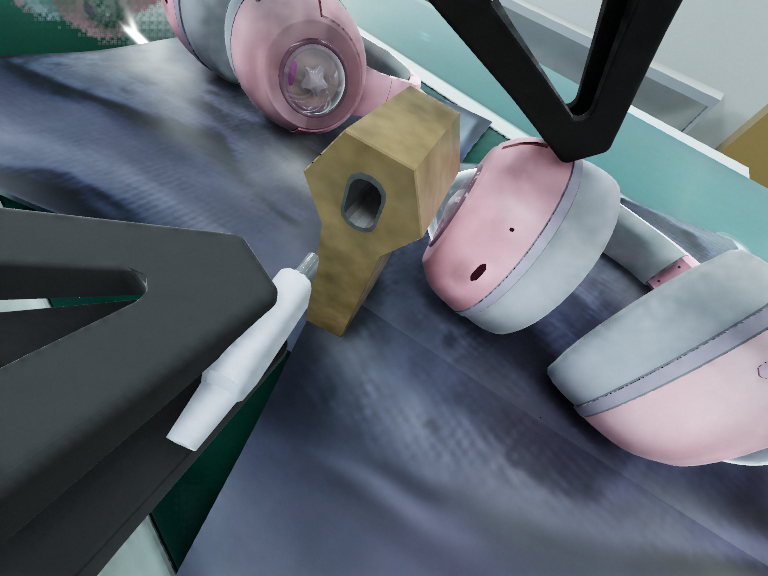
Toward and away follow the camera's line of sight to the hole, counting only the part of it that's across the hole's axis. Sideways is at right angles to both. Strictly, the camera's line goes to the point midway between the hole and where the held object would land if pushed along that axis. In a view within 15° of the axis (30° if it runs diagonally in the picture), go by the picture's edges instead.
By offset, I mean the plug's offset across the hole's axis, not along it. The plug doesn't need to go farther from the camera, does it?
Yes, it does.

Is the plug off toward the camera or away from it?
toward

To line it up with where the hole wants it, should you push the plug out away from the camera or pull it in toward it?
Push out

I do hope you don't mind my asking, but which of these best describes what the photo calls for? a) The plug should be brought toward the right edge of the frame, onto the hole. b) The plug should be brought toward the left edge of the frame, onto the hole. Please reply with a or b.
b

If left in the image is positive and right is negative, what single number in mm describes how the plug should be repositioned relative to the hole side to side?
+0.8 mm

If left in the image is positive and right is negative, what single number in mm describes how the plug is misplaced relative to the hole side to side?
-0.8 mm

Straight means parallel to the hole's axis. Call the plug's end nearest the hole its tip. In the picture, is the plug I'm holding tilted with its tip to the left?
Yes
